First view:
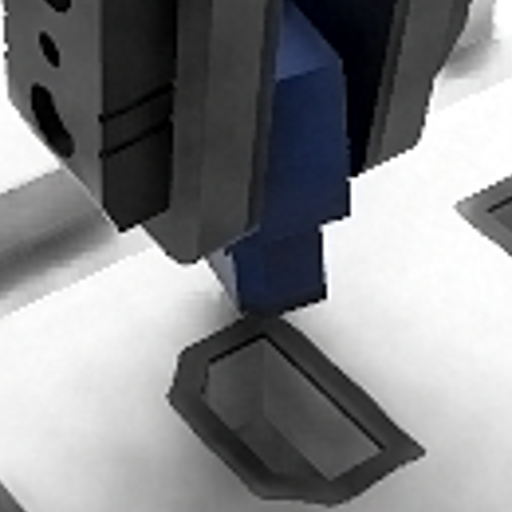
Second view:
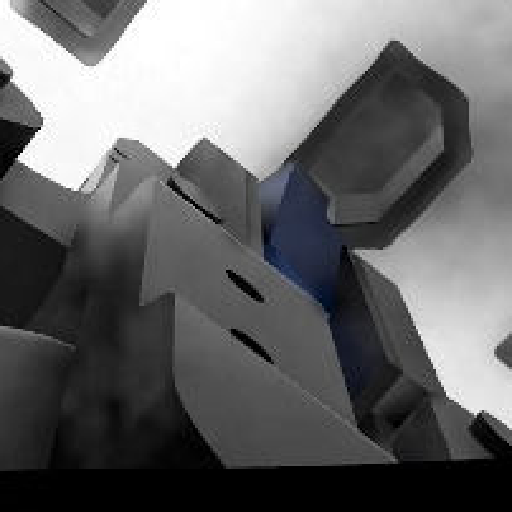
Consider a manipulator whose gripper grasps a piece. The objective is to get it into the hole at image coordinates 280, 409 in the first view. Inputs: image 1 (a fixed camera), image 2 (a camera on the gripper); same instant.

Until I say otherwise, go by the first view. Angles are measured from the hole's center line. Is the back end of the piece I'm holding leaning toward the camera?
No.
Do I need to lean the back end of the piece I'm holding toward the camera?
Yes.
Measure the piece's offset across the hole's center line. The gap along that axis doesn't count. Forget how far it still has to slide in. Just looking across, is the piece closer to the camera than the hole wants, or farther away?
farther away
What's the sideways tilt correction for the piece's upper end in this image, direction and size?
Right, 5°
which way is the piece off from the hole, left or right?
left
